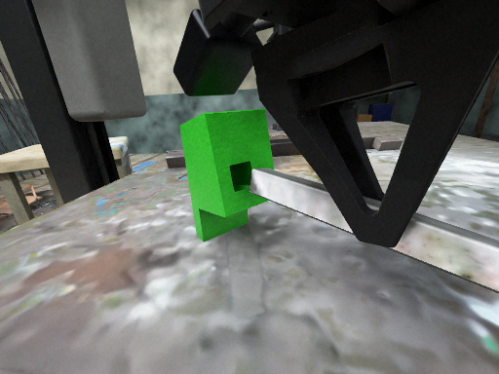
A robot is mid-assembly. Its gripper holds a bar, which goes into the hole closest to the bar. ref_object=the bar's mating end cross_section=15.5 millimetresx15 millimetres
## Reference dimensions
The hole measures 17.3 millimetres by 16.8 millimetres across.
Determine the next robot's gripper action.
Swing the bar's back end 14° up in the image and 12° closer to the camera, pivoting on its leading end. Roll it 11° counterclockwise, as seen from its back end. Move the bar 1.8 mm up in the image and 6.1 mm closer to the camera. Then slide it straight in.
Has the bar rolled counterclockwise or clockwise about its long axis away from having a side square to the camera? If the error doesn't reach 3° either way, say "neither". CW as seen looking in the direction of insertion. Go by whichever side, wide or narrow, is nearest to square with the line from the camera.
Counterclockwise
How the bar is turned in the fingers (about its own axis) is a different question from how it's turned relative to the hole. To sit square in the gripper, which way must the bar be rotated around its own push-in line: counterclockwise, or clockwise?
It must be rotated counterclockwise, by 13 degrees.
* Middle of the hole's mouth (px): [242, 176]
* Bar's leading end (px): [257, 179]
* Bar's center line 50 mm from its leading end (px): [332, 206]
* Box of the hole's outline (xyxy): [229, 160, 254, 192]
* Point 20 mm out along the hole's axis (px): [261, 176]
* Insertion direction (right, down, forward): [-0.58, -0.05, 0.81]
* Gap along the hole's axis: 8.3 mm
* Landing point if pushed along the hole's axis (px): [249, 179]
